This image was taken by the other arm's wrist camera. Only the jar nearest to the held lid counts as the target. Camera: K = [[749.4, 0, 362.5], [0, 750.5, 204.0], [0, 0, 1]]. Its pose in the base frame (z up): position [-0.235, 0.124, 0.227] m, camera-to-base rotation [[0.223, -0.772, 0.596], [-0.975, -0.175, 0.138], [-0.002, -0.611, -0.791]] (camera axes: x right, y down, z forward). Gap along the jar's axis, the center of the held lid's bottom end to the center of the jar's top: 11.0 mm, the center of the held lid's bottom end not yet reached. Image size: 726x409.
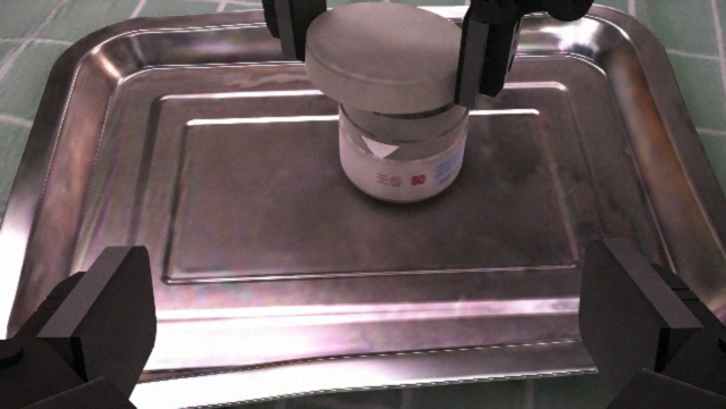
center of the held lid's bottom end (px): [385, 69]
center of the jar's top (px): [405, 72]
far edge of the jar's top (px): [407, 29]
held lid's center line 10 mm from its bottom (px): [388, 42]
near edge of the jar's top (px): [404, 120]
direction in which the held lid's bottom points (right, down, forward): [-0.08, 0.76, 0.64]
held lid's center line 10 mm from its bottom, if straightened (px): [386, 45]

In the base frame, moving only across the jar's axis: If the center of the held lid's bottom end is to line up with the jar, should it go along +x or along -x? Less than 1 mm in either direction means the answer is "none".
+x

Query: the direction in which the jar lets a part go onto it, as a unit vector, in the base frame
[0.00, 0.00, -1.00]

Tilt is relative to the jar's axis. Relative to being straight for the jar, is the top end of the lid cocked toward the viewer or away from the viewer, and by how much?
Away from the viewer, 12°

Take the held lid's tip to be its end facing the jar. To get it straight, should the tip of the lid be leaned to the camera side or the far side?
Lean it 12° to the far side.

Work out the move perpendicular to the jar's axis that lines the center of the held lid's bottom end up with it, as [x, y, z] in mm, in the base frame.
[12.1, -4.9, 0.0]

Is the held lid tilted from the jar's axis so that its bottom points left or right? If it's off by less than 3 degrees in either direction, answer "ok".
left

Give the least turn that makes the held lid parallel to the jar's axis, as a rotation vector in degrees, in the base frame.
[-2, -13, 0]

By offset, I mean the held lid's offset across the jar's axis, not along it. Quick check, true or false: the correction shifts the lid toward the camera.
False
